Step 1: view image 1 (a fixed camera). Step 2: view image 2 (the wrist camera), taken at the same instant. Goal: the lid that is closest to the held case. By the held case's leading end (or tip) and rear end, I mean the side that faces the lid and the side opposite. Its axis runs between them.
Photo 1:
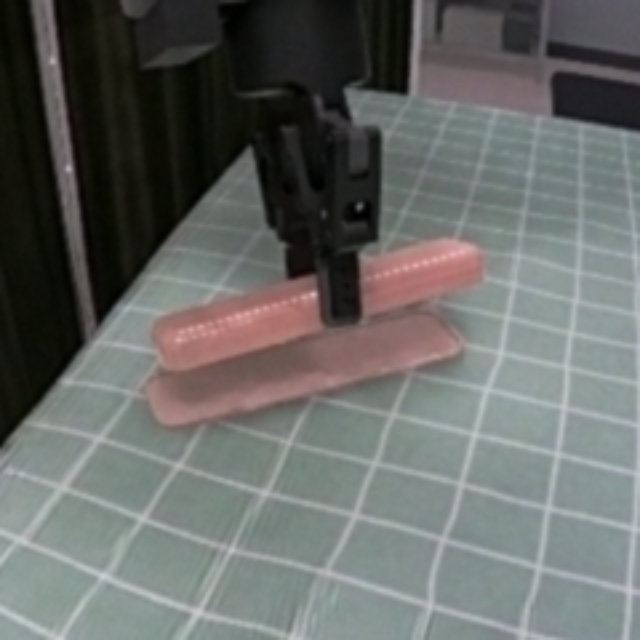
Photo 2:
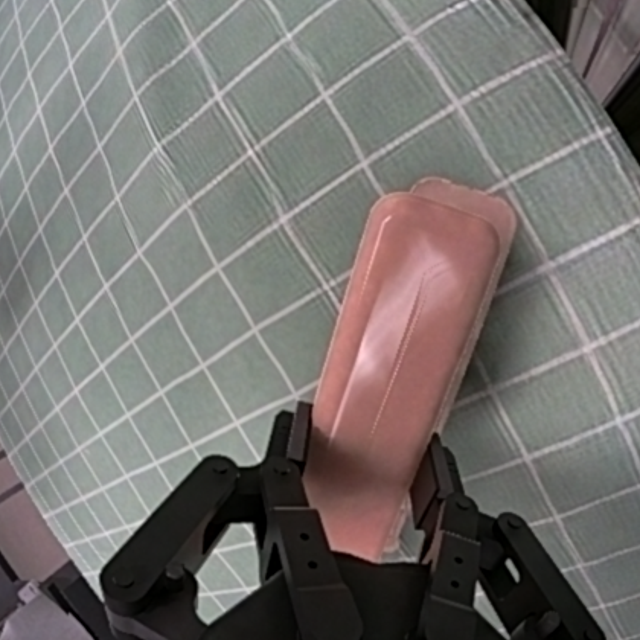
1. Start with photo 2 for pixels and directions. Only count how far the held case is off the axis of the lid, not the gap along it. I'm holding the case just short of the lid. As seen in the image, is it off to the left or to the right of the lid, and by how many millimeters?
To the left, 8 mm

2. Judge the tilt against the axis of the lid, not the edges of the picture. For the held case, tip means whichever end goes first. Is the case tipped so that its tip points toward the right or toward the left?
Its tip points toward the left.

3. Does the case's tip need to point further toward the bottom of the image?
Yes

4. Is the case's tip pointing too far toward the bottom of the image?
No

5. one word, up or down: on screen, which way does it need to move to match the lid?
up

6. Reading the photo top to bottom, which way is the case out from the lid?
Toward the bottom

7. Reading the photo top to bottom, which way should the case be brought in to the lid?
Toward the top
